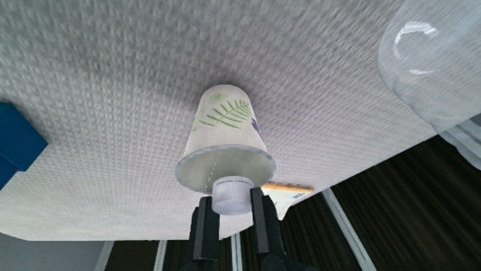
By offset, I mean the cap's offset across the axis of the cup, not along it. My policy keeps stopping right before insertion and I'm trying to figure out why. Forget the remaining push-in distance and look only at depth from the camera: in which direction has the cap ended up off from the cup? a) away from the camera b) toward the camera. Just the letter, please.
a
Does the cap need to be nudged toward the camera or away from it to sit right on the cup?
Toward it
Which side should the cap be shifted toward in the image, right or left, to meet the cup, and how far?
Left, 3.5 mm
